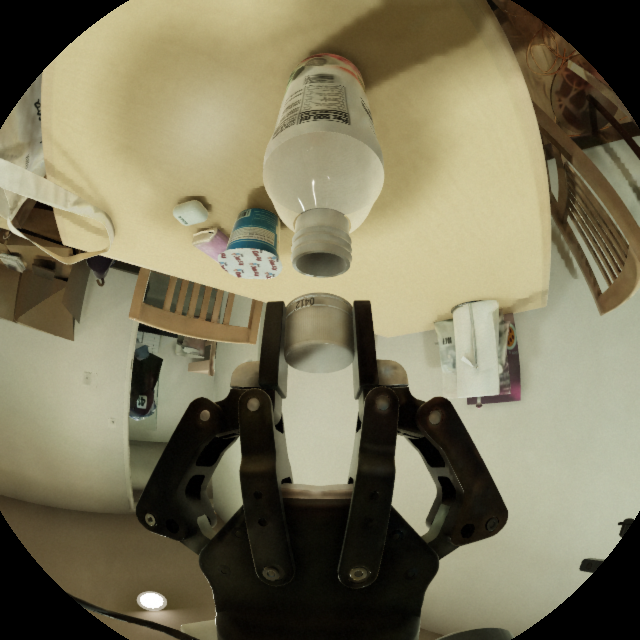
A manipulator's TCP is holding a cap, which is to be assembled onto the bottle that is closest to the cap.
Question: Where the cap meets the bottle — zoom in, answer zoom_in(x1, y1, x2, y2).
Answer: zoom_in(220, 230, 430, 440)
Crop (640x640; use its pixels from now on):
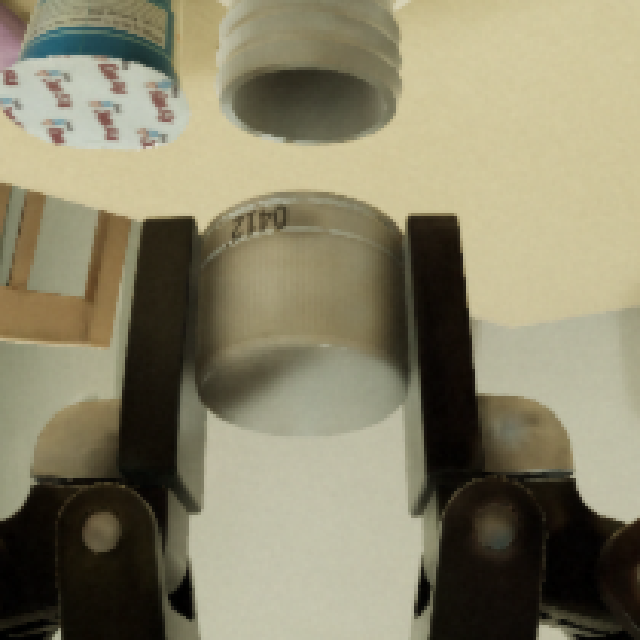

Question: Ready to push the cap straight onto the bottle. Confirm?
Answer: Not yet. Swing the cap's tail end 19° farther from the camera, pivoting on its leading end. Move the cap 16 mm closer to the camera. Then push it straight on.

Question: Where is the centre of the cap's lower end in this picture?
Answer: [303, 259]

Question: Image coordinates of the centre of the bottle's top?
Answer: [308, 107]

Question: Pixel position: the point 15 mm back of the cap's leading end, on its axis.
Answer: [302, 345]

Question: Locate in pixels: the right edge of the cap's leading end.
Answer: [409, 260]

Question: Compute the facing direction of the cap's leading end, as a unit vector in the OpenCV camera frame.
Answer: [0.00, -0.82, 0.57]

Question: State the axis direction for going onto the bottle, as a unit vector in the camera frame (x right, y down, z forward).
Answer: [0.02, -0.96, 0.27]

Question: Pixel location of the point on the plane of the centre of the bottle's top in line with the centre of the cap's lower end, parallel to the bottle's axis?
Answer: [306, 153]

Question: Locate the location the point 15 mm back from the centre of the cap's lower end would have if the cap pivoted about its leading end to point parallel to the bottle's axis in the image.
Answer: [300, 356]
